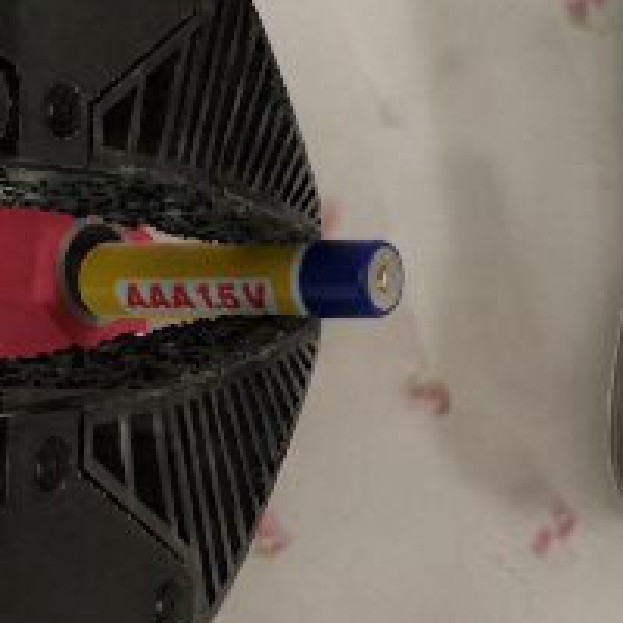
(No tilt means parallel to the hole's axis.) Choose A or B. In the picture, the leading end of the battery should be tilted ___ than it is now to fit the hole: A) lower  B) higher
A

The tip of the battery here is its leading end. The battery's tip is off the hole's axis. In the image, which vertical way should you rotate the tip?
Down

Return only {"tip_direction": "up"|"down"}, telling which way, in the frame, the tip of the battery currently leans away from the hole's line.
{"tip_direction": "up"}

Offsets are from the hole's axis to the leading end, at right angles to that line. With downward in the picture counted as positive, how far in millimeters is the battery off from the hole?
+1 mm

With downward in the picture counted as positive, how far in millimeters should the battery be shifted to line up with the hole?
-1 mm

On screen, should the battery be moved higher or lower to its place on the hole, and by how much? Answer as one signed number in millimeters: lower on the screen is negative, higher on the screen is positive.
+1 mm

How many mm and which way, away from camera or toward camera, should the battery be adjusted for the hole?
4 mm away from the camera.

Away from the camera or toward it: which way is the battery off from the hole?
toward

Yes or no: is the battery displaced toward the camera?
Yes
